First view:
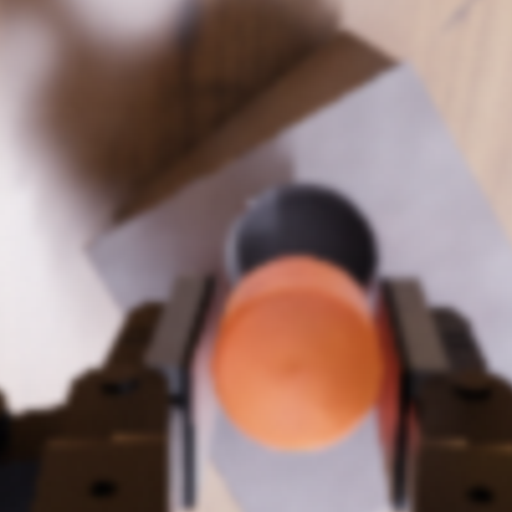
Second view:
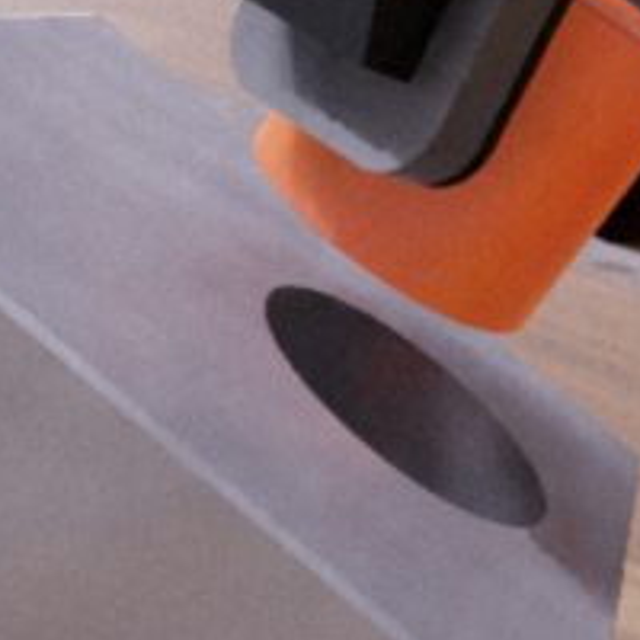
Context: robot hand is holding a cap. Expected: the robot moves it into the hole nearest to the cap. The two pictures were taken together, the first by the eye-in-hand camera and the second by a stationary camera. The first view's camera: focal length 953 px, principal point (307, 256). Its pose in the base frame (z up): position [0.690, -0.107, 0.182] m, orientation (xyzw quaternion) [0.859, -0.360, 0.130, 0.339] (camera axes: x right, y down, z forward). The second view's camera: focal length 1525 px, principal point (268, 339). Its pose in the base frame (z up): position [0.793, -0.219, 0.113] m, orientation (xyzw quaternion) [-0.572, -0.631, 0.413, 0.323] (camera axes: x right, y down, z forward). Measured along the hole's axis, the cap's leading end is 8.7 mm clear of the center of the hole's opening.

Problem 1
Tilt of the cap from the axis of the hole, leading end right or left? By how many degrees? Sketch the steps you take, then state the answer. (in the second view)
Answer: Leading end at (390, 228)
10 mm back along its center line: (461, 131)
If it were straight, that would be at (465, 133)
The difference has a component of 4.7 px left
At about 12.37 px/mm, that's 4.7 / 12.37 = 0.4 mm
Its rear end leans asin(0.4 / 10) = 2° that way, so its leading end points right
=> Right, 2°

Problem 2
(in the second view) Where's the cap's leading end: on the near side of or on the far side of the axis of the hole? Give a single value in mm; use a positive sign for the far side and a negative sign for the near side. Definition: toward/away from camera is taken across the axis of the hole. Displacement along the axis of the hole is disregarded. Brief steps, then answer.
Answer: Leading end at (390, 228), hole at (408, 401)
Gap along the axis ≈ 8.7 mm
Pushed straight in, it lands at (328, 307)
Its miss has a component of 22.9 px to the far side
Scale that way ≈ 3.63 px/mm
Offset = 22.9 / 3.63 = 6.3 mm
=> 6.3

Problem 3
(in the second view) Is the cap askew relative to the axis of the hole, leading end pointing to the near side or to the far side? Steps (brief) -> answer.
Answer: If it were straight, the cap would be seen about 77° from end-on
It's seen about 74° from end-on
Its rear end leans 77 - 74 = 3° to the near side, so its leading end points to the far side
=> Far side

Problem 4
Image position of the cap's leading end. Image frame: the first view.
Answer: (298, 332)

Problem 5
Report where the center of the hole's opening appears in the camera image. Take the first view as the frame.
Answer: (301, 259)

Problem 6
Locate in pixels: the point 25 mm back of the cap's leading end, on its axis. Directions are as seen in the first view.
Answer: (296, 372)

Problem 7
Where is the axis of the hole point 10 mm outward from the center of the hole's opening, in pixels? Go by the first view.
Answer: (298, 268)

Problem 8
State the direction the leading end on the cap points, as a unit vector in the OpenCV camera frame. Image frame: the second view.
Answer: [-0.54, 0.76, 0.37]

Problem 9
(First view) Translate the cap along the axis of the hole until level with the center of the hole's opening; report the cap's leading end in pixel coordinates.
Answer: (301, 321)
